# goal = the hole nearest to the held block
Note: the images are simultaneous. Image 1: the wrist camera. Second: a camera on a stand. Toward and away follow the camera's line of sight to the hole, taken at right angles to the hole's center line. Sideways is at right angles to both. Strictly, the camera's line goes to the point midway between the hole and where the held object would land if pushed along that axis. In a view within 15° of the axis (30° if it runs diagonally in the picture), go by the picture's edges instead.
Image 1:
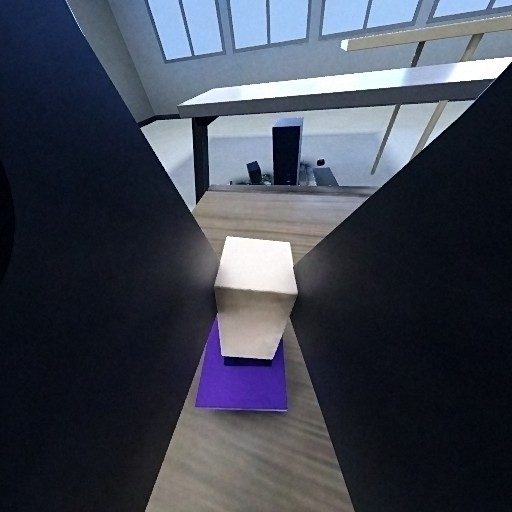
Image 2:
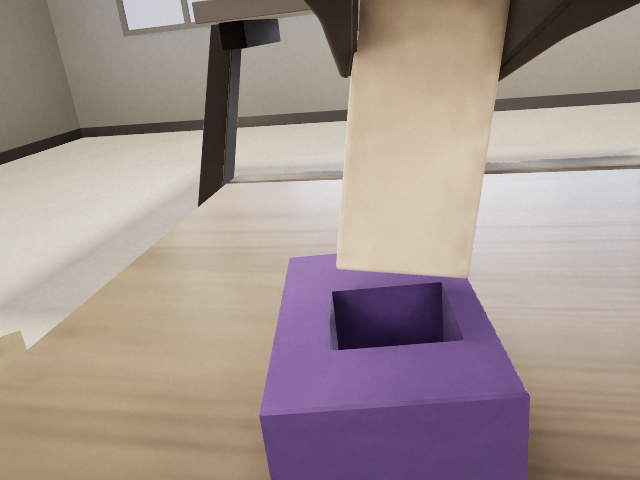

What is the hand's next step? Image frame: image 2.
Swing the held block's rear end 11 degrees to the left and 8 degrees toward the viewer, pivoting on its leading end. Move the held block 2 mm to the left. Then push it straight in.
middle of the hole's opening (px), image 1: [248, 341]
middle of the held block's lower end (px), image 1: [249, 333]
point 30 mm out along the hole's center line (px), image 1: [241, 324]
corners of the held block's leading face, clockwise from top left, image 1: [229, 310], [271, 314], [272, 360], [221, 356]
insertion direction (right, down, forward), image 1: [0.10, 0.66, 0.74]
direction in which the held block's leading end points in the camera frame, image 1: [-0.10, 0.74, 0.66]
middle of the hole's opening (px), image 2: [390, 313]
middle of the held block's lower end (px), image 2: [396, 258]
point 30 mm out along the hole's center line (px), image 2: [382, 201]
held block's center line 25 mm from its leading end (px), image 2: [409, 156]
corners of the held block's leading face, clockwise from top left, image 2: [337, 237], [445, 248], [469, 283], [335, 270]
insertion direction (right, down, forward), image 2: [0.11, 0.93, 0.36]
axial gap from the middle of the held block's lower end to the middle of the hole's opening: 15 mm
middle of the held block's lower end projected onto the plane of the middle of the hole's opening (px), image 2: [399, 312]
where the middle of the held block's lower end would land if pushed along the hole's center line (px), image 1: [251, 340]
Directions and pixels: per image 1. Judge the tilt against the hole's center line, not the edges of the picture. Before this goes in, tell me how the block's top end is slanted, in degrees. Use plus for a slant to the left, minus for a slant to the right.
-13°
